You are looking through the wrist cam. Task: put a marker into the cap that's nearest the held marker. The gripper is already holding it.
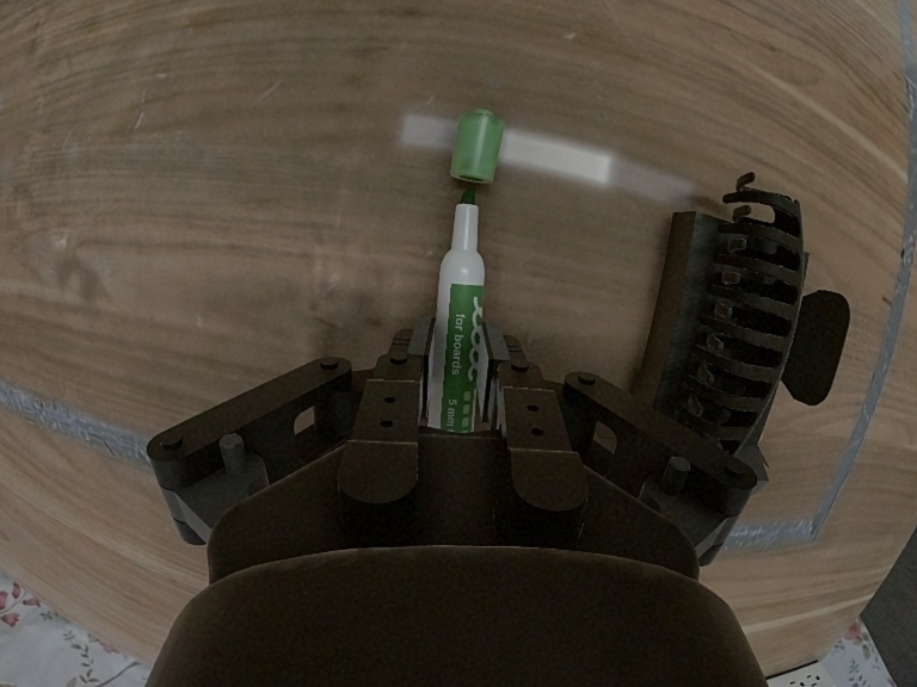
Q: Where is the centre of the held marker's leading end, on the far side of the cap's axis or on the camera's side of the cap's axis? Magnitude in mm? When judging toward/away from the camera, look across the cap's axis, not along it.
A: Unclear from this view: probably between 5.0 mm to the camera's side and 8.0 mm to the far side. A closer look or another angle would help.
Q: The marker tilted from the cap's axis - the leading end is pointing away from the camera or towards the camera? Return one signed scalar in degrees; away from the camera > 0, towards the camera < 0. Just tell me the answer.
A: 4
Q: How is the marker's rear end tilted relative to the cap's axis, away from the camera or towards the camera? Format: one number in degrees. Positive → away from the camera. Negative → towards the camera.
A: -4
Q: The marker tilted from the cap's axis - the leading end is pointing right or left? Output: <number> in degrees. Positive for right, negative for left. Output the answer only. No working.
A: -6
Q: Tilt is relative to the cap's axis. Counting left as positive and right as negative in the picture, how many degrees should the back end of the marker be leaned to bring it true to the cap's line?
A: 6°
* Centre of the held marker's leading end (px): (470, 187)
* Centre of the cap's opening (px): (471, 178)
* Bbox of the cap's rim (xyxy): [458, 175, 483, 181]
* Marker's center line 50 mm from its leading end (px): (460, 324)
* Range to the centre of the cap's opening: 16.0 cm
